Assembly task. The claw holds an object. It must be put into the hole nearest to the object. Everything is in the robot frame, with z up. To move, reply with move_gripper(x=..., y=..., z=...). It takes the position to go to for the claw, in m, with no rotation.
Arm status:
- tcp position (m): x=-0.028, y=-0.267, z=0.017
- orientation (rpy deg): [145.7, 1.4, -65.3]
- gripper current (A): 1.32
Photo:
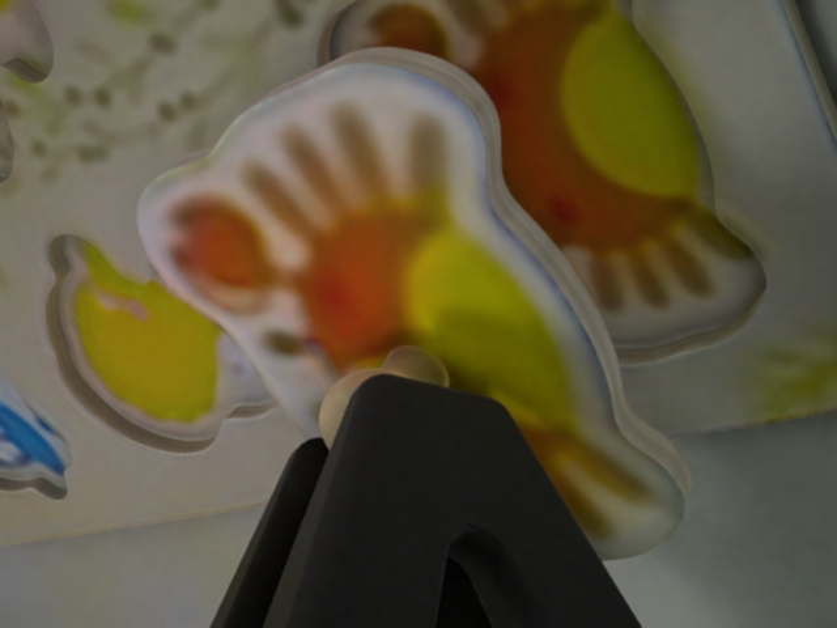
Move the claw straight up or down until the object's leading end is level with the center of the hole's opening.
move_gripper(x=-0.028, y=-0.267, z=-0.015)
